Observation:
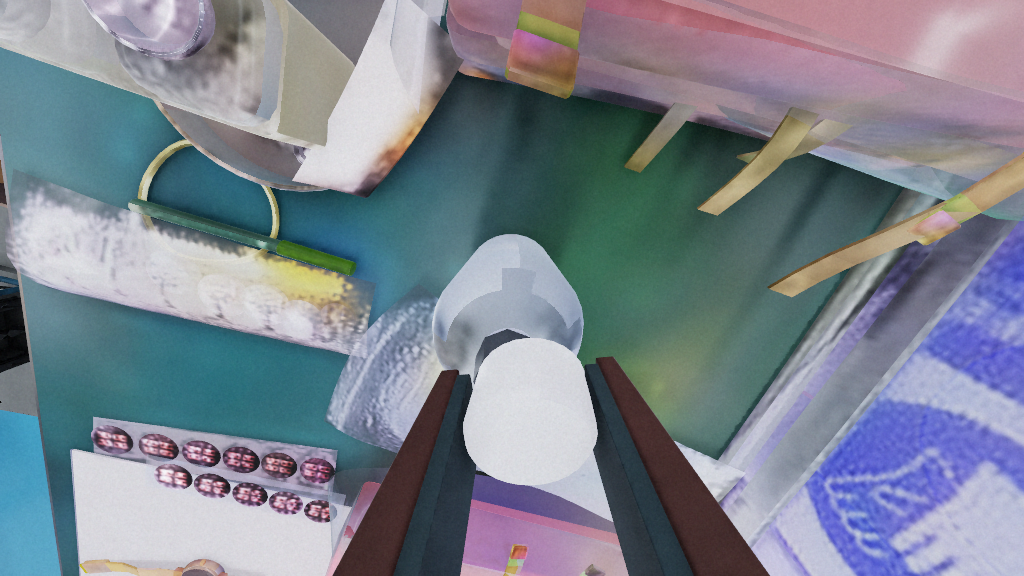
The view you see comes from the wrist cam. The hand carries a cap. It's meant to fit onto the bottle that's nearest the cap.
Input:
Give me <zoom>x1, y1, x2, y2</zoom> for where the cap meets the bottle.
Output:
<zoom>420, 250, 680, 510</zoom>
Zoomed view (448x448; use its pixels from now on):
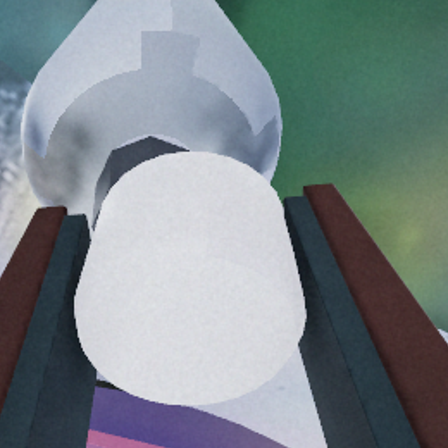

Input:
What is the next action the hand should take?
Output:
Swing the cap's tail end 5° right and 5° to the near side, pivoting on its leading end. Move the cap 0.61 cm left and 1.19 cm to the far side. Then slide it straight on.

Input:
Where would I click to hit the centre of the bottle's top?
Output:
x=153, y=225

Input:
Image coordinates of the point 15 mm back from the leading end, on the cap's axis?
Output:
x=195, y=314

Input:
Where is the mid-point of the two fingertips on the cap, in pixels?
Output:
x=189, y=266

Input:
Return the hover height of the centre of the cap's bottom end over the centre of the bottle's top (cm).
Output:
1.88 cm
